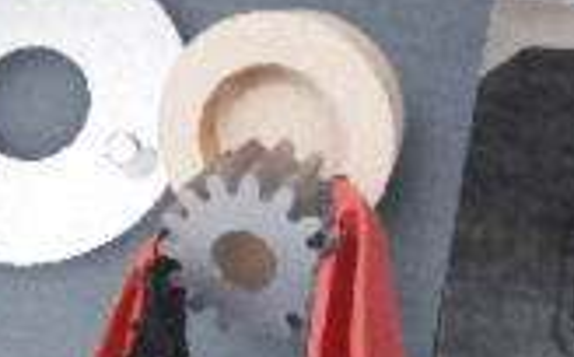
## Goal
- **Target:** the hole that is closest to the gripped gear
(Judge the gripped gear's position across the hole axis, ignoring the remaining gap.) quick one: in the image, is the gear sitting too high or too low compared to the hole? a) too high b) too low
b

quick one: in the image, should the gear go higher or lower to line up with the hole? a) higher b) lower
a

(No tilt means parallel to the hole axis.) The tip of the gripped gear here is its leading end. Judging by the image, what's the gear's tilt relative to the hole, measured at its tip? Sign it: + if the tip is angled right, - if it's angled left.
4°

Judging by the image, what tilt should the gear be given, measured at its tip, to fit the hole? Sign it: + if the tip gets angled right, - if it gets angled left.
-4°

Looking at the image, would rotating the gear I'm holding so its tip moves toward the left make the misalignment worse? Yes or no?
No

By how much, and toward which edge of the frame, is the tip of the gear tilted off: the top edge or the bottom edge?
6° toward the top edge

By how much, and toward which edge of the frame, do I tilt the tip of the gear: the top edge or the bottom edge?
6° toward the bottom edge

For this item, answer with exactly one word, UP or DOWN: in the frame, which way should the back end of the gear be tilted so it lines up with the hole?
UP

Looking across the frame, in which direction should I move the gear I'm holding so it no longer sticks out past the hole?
To the left.

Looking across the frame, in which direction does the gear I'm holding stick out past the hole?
To the right.
